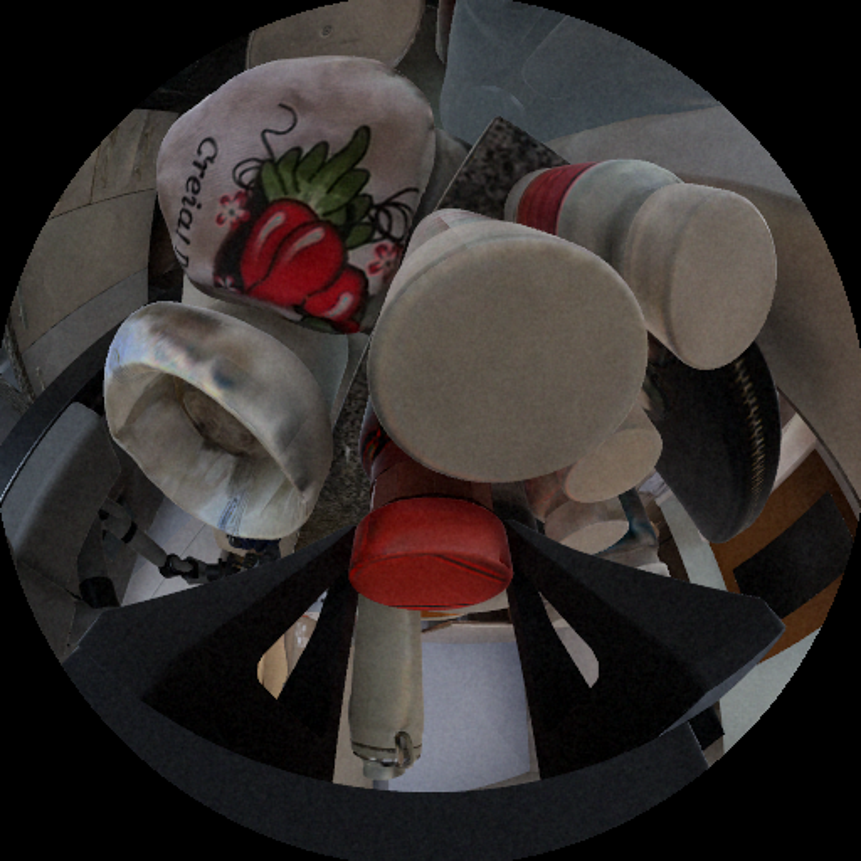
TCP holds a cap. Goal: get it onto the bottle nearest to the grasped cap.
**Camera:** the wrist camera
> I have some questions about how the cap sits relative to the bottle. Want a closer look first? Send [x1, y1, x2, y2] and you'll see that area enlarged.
[260, 430, 530, 700]
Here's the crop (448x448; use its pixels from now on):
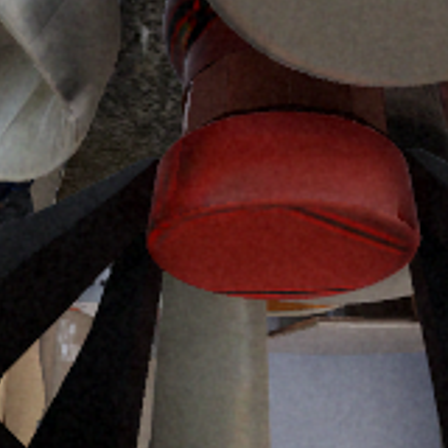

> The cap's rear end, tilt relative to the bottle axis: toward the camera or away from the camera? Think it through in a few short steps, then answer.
If it were straight, the cap would be seen about 64° from end-on
It's seen about 60° from end-on
Its rear end leans 64 - 60 = 4° toward the camera, so its leading end points away from the camera
Answer: toward
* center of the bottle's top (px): (285, 164)
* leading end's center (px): (283, 185)
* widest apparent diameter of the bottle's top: 212 px
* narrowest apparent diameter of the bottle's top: 101 px
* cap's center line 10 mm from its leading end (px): (283, 232)
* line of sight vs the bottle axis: 62°
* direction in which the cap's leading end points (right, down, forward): [-0.01, -0.63, 0.78]
